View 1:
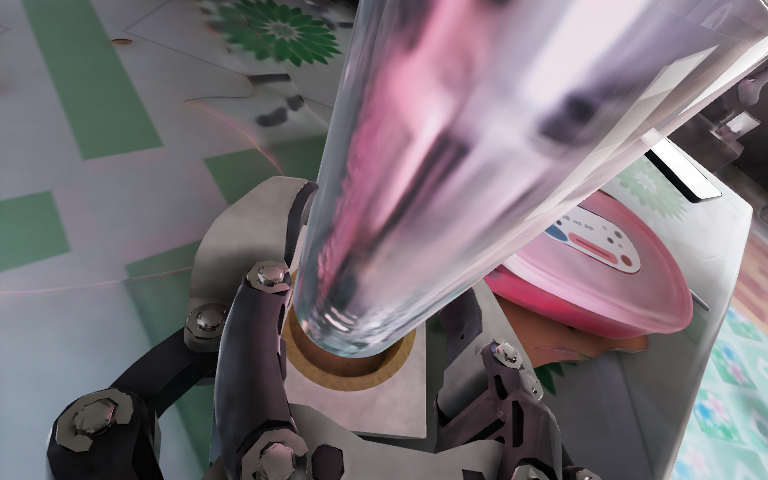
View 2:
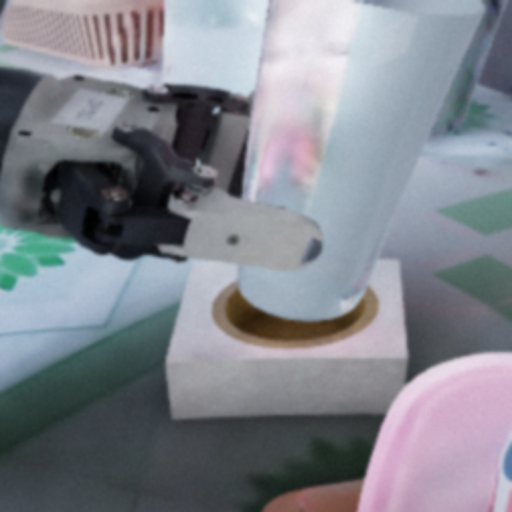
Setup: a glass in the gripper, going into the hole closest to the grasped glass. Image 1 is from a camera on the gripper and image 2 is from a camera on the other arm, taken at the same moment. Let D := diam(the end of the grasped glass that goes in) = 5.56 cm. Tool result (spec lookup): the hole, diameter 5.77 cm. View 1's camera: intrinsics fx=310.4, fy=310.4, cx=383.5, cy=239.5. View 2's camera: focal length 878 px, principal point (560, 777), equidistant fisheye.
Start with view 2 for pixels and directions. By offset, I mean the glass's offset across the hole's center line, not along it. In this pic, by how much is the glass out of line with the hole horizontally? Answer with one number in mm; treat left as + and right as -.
-1.6 mm
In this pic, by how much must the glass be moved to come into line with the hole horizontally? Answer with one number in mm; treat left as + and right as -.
+1.6 mm
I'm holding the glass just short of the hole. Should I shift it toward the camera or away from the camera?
I should shift it toward the camera.
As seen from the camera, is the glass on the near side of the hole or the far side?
far
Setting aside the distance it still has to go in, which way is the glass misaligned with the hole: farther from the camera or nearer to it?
Farther
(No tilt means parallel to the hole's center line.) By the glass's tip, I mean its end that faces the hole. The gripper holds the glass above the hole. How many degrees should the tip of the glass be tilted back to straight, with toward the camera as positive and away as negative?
+5°
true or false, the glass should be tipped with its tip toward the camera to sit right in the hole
true
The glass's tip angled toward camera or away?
away
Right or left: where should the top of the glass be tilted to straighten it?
left
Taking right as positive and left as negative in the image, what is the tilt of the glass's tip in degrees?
-8°
